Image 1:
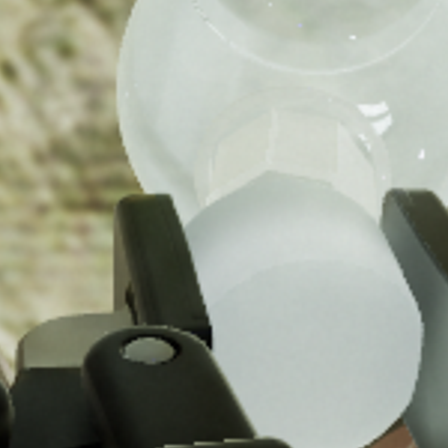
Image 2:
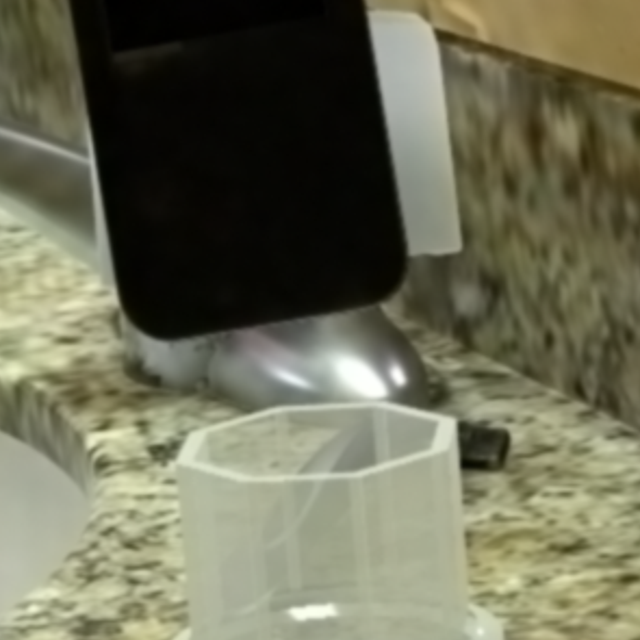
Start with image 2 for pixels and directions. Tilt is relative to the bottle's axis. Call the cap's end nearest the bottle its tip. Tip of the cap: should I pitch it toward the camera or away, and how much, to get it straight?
Away, 14°
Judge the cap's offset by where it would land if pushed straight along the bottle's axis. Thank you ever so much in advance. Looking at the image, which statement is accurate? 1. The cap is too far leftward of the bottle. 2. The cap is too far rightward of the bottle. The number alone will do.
1
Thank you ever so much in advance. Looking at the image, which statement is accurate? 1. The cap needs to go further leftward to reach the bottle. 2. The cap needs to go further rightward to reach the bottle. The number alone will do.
2
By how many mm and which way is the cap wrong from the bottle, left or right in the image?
1.7 mm left
